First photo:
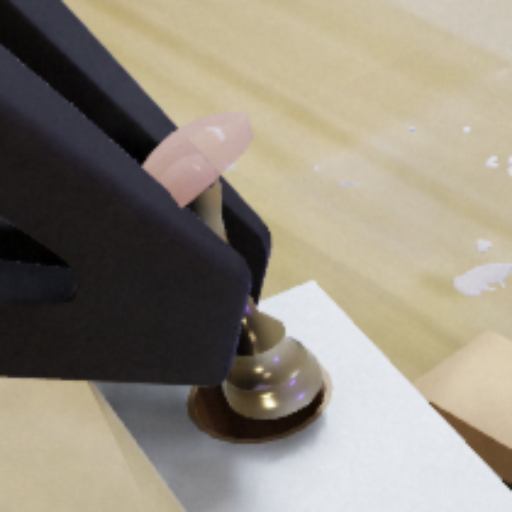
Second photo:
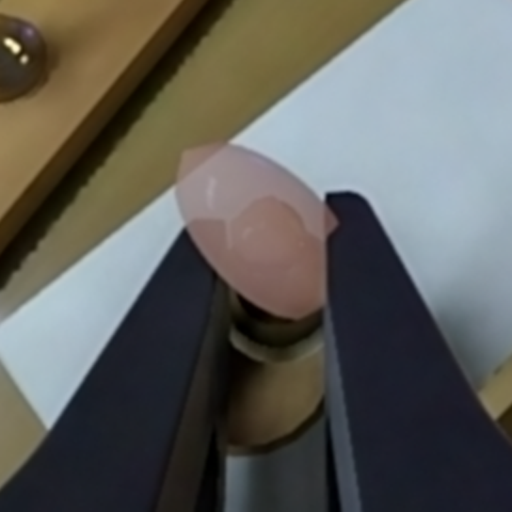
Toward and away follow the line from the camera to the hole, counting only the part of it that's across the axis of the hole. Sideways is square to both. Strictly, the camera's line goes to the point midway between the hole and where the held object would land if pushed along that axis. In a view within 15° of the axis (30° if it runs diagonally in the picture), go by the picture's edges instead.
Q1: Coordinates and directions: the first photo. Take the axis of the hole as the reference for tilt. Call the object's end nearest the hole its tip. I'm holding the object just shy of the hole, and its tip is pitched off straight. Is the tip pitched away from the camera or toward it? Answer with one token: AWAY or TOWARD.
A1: TOWARD
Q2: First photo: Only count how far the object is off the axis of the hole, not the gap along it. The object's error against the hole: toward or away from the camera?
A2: Toward
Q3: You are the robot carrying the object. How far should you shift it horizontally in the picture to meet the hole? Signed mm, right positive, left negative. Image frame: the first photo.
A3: -2 mm
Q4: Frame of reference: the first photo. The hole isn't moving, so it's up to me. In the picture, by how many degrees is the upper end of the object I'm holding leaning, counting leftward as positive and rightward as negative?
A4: 5°
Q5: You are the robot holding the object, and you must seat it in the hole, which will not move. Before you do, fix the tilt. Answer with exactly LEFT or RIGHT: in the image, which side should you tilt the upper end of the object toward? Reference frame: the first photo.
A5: RIGHT
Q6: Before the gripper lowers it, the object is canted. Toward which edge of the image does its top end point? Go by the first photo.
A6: Left
